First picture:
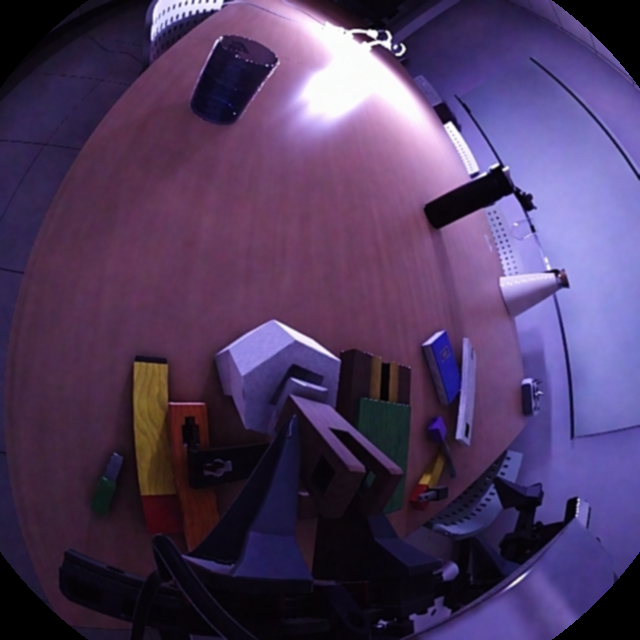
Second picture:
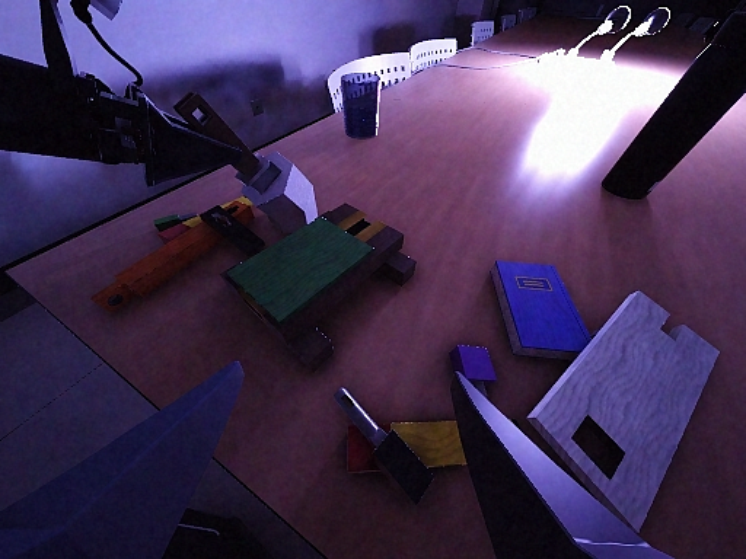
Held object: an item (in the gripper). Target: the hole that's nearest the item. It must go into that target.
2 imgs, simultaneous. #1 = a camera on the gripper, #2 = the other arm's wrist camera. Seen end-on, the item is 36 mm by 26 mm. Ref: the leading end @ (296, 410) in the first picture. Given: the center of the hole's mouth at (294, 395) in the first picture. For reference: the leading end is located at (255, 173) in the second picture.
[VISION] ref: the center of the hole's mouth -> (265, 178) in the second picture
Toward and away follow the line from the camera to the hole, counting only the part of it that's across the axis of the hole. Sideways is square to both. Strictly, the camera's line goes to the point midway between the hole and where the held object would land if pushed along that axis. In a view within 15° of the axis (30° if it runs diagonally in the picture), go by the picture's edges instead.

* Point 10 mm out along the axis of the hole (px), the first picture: (301, 403)
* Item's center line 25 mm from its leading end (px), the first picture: (311, 429)
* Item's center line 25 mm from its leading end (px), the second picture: (236, 154)
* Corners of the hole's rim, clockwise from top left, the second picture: (270, 160), (282, 170), (261, 196), (249, 184)
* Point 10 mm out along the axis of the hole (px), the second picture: (259, 172)
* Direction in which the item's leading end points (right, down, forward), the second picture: [0.37, 0.43, 0.82]
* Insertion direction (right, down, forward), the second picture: [0.31, 0.24, 0.92]
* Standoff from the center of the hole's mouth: 12.3 mm
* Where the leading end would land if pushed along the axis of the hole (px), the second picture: (262, 179)
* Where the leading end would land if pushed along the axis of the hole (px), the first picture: (288, 399)

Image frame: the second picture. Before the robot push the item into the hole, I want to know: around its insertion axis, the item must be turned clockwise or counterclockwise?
Clockwise

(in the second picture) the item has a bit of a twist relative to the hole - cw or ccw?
ccw

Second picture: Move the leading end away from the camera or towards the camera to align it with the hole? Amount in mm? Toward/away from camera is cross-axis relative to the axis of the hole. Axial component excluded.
2.2 mm towards

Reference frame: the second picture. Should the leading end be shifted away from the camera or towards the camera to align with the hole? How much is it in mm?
2.2 mm towards

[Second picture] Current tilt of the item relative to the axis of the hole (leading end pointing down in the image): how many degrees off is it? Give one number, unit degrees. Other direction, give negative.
6

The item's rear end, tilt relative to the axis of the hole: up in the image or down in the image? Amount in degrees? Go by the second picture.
6° up

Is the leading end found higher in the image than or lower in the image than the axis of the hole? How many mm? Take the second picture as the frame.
3.7 mm lower

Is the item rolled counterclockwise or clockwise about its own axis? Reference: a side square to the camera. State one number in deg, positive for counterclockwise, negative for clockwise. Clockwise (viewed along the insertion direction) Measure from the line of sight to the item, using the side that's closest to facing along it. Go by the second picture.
8

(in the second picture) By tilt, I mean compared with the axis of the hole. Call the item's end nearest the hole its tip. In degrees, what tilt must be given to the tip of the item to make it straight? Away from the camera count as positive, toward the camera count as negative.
+11°

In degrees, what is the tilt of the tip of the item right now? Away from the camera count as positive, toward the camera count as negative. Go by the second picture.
-11°

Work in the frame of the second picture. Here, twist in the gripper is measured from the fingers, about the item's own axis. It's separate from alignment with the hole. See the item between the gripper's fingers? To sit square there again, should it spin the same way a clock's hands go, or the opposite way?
It should spin the same way as a clock's hands, by 5°.

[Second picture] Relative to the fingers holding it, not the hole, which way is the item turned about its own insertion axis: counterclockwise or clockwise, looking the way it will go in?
Counterclockwise
